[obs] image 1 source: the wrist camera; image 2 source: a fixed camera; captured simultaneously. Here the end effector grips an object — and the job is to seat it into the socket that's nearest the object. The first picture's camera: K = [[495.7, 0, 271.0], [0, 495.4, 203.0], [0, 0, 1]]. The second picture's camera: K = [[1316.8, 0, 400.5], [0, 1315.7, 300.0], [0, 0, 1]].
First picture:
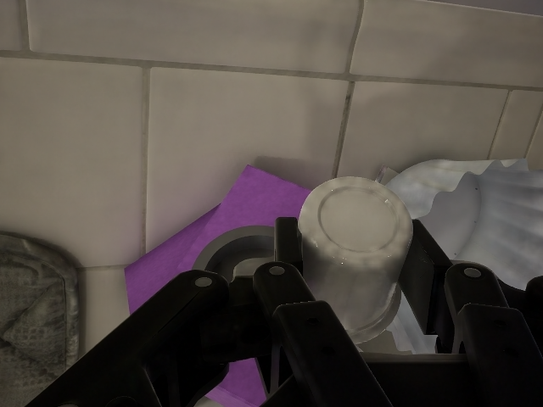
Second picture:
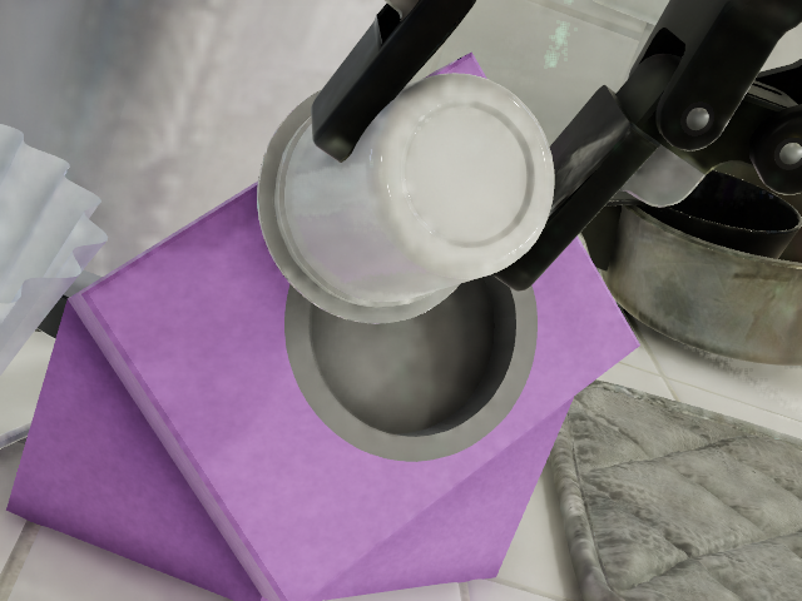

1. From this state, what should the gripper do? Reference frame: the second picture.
Shift the object 27.4 mm down in the image and 13.9 mm away from the camera. Then push it straight in.
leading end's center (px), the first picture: x=336, y=283
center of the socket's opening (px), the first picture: x=259, y=284
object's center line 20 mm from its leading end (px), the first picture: x=344, y=257
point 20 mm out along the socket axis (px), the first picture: x=261, y=261
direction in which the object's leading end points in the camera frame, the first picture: [-0.05, 0.59, 0.81]
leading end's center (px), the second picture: x=374, y=201
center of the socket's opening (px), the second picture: x=416, y=324
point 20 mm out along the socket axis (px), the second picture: x=451, y=321
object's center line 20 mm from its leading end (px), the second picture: x=412, y=190
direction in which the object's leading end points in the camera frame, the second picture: [-0.38, 0.04, 0.93]
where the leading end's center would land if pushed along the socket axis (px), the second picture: x=336, y=214
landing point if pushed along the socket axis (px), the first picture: x=326, y=309
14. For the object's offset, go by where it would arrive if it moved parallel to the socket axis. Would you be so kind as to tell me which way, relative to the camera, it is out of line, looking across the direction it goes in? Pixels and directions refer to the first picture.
Toward the camera
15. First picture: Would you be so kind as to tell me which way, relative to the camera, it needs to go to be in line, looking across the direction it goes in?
Away from the camera
